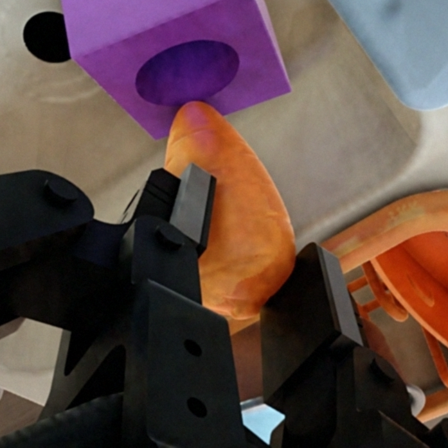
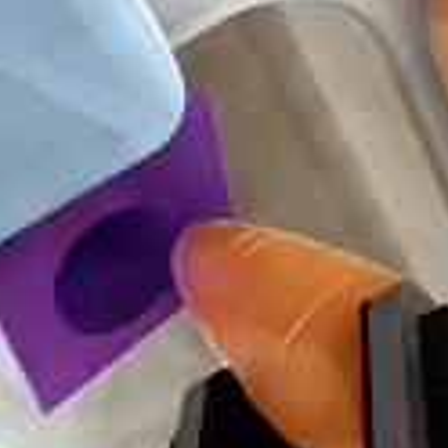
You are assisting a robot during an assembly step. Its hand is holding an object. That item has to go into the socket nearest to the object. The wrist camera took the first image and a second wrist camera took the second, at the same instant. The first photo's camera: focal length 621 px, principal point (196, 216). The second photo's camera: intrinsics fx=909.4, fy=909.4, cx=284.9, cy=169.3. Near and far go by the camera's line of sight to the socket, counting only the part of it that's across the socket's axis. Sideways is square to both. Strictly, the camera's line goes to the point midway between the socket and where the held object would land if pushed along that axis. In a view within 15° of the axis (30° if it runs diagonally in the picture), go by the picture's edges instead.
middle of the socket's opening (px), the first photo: (188, 75)
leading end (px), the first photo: (193, 104)
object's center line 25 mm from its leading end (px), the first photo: (215, 188)
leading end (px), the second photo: (184, 240)
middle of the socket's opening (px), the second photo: (121, 270)
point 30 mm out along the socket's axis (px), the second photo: (235, 364)
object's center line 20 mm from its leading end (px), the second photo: (257, 294)
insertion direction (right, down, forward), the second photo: [-0.70, -0.43, 0.57]
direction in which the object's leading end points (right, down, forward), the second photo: [-0.70, -0.41, 0.59]
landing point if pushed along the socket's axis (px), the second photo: (183, 239)
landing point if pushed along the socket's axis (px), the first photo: (193, 103)
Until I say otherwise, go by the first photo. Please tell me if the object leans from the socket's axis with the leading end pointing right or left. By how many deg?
left, 1 degree
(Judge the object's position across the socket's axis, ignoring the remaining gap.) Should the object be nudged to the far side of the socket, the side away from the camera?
No
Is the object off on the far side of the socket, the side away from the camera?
Yes
